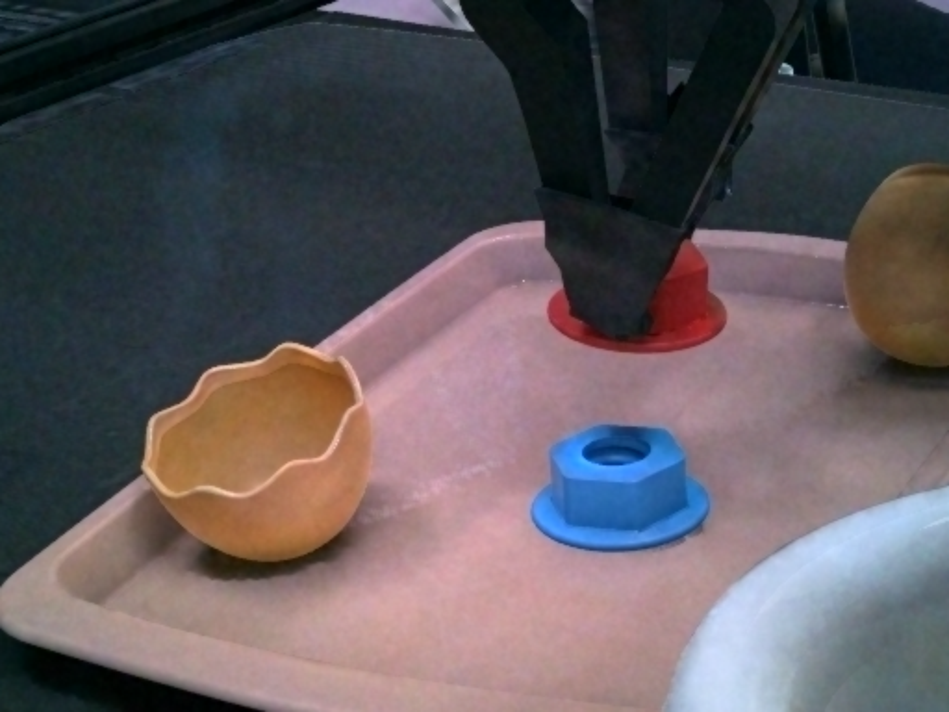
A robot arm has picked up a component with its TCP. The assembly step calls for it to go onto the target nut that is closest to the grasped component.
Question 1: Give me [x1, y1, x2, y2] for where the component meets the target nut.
[450, 200, 780, 530]
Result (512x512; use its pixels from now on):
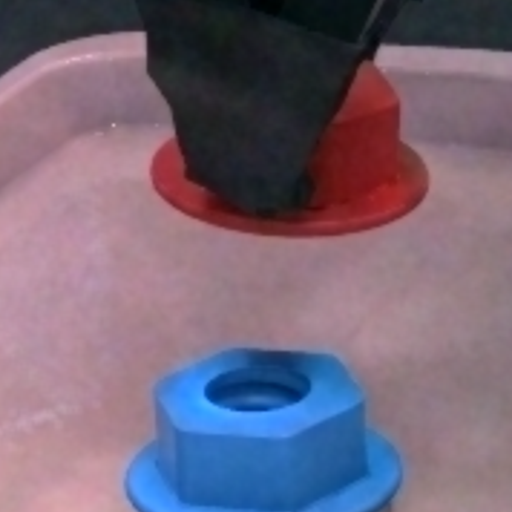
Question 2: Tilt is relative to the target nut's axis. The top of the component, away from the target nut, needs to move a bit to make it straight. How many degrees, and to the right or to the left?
5° to the left
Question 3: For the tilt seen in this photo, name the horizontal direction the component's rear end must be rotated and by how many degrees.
Left, 5°
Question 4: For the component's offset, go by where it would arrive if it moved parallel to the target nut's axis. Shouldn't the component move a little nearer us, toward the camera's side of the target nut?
Yes
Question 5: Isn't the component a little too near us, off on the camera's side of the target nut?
No
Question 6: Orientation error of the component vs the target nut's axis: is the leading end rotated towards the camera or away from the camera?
away
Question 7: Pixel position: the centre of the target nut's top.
(257, 387)
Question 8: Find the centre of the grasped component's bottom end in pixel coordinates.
(289, 183)
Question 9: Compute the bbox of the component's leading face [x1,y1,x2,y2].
[149, 128, 428, 241]
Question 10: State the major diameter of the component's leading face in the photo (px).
279 px
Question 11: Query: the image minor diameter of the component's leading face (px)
112 px
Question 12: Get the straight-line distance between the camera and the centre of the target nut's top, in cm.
46.3 cm
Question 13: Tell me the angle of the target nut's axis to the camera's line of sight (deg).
65°
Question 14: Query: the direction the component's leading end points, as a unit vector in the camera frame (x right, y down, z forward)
[-0.01, 0.91, 0.42]
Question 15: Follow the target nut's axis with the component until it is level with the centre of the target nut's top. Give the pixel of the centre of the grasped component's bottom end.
(298, 344)
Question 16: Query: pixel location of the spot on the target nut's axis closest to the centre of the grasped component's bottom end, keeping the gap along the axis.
(247, 224)
